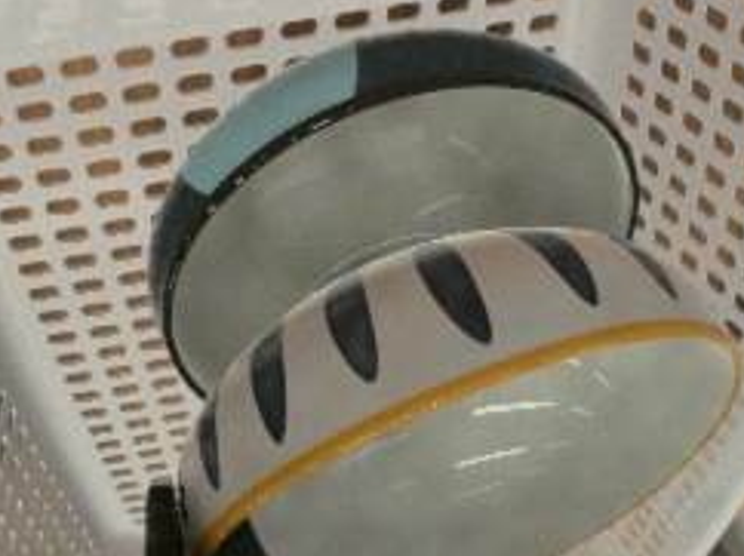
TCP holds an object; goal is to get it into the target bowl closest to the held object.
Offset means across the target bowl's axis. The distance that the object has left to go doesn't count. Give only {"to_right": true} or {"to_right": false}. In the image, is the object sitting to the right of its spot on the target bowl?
{"to_right": false}

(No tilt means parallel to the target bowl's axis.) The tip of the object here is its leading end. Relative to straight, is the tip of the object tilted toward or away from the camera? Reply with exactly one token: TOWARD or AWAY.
TOWARD

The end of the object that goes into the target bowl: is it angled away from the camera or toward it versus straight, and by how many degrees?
Toward the camera, 4°

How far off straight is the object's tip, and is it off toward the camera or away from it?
4°, toward the camera
